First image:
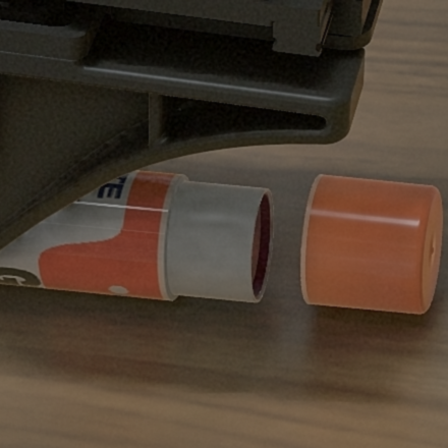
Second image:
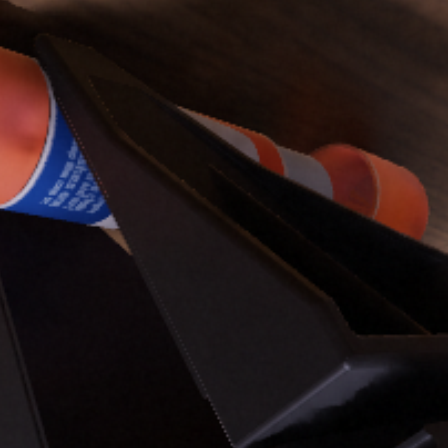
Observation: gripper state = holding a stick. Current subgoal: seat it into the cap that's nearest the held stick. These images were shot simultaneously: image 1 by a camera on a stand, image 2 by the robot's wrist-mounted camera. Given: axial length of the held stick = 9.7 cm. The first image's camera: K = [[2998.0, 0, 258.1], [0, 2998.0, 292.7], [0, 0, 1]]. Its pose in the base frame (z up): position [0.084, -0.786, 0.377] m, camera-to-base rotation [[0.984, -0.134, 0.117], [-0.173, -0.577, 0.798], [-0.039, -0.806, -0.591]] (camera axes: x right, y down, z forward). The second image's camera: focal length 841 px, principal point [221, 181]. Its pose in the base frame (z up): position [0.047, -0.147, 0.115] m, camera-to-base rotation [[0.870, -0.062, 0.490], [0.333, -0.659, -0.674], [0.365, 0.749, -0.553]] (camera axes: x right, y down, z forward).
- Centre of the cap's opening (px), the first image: [313, 239]
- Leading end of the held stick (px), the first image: [262, 245]
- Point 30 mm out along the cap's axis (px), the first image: [175, 225]
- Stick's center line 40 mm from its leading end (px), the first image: [77, 228]
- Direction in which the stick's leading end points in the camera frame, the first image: [0.98, 0.10, -0.18]
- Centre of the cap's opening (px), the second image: [329, 197]
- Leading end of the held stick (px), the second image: [292, 203]
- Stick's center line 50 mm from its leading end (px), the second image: [133, 163]
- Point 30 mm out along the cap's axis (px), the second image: [249, 171]
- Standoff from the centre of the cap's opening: 9.9 mm
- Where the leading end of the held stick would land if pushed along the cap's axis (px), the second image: [317, 211]
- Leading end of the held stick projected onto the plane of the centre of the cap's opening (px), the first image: [309, 250]

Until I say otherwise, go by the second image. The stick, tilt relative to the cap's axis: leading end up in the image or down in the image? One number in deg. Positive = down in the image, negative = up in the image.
-1.4

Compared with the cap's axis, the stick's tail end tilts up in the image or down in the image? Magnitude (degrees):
Down, 1.4 deg

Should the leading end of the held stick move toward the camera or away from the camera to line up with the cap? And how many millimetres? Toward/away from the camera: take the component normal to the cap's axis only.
Toward, 2.5 mm

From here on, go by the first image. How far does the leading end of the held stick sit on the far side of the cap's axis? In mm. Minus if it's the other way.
-4.2
